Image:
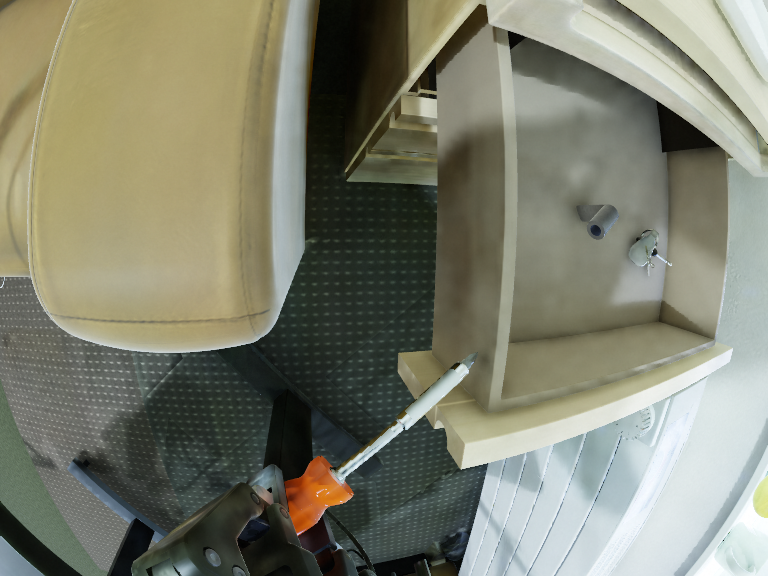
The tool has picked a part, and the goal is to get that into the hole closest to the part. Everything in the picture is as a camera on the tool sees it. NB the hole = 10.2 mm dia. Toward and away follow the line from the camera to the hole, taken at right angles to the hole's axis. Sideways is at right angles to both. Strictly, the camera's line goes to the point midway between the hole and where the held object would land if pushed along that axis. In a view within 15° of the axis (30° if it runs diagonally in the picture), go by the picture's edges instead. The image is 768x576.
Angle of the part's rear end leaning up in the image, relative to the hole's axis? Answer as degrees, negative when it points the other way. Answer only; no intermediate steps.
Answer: -1

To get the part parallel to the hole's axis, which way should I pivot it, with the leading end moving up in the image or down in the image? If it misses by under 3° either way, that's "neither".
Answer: neither

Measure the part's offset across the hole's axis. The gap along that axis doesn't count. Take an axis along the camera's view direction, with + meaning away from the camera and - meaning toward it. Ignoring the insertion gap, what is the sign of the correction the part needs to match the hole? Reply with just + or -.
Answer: -

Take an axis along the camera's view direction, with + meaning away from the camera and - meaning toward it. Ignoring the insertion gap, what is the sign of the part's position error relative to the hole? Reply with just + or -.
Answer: +

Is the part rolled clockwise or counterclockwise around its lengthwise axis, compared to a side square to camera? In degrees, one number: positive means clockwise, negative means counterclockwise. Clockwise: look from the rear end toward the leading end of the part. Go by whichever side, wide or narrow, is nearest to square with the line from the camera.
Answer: -16

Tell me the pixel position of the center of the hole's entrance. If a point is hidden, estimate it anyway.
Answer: (595, 230)

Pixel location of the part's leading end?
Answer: (478, 352)

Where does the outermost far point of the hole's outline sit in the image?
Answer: (592, 234)

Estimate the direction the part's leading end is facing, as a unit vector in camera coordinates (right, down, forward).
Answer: [0.76, -0.57, 0.31]

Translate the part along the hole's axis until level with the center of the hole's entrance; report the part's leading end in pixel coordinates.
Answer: (594, 231)
